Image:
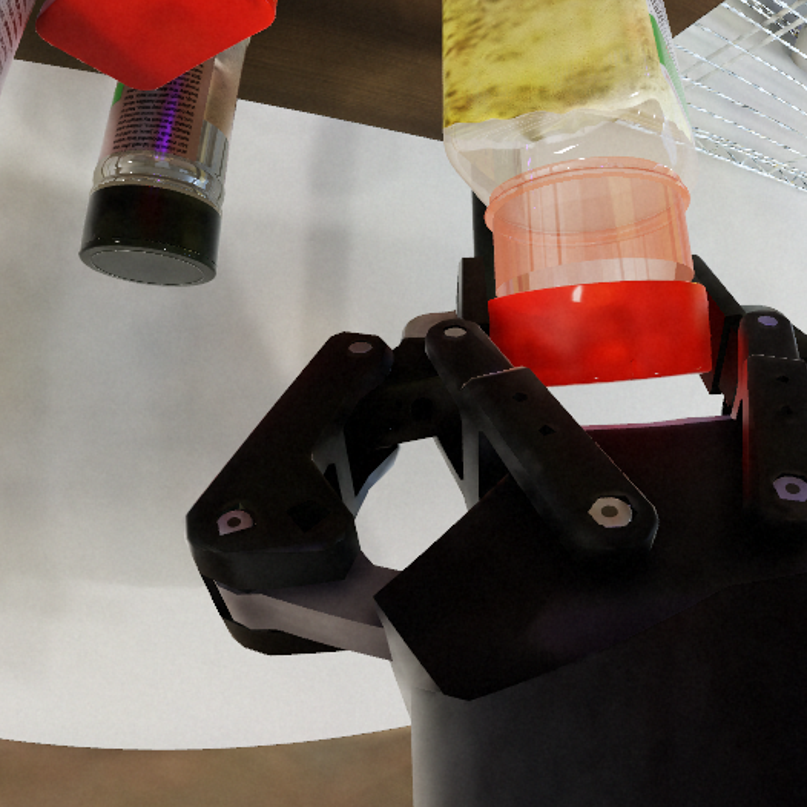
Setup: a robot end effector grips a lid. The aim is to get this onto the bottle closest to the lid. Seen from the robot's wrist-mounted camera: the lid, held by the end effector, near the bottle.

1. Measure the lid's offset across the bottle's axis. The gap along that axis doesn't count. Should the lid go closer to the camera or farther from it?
Closer
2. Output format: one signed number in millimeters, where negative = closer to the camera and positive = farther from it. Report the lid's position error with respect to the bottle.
2
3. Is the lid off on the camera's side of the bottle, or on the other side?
the other side
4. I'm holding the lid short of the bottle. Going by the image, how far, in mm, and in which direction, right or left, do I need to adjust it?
1 mm, right
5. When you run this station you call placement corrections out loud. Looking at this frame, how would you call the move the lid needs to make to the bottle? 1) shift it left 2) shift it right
2
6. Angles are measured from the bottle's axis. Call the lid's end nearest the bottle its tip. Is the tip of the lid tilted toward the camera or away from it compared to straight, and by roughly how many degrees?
Toward the camera, 5°
